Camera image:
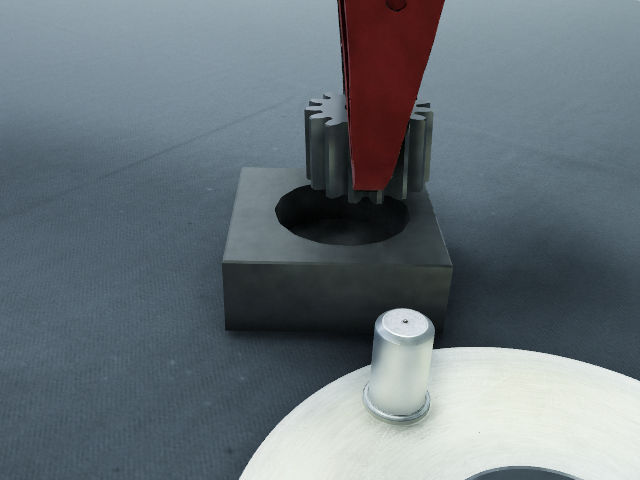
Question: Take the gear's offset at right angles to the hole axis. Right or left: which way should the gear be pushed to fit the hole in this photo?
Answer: It should be pushed to the left.
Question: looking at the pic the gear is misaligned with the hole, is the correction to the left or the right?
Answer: to the left
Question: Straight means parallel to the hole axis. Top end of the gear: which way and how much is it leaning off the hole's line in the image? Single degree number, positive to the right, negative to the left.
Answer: -3°
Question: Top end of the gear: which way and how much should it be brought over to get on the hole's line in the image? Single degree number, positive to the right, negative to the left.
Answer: 3°
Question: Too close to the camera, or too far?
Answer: Too far.
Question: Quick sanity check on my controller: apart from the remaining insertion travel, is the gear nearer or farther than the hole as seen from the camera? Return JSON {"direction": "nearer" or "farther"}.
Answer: {"direction": "farther"}
